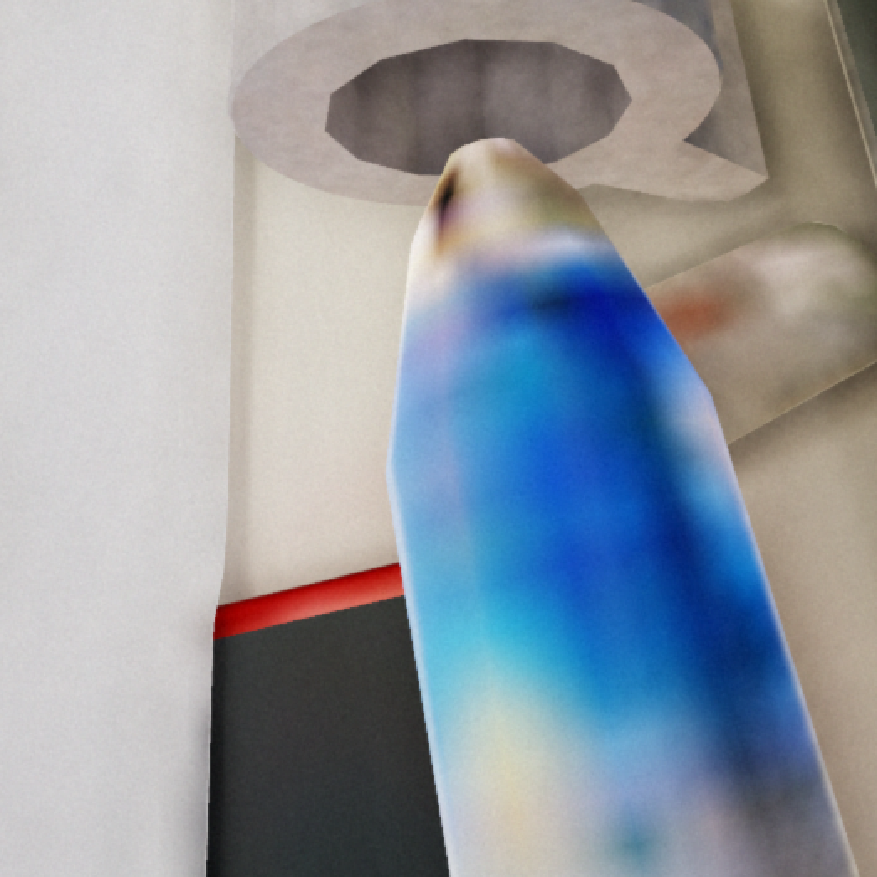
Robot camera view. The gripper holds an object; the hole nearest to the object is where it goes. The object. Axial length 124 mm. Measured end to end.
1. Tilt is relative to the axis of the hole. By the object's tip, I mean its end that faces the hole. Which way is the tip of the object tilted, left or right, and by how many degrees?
Left, 8 degrees

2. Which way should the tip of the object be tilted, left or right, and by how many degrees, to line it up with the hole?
Right, 8 degrees

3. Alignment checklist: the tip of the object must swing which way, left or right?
right
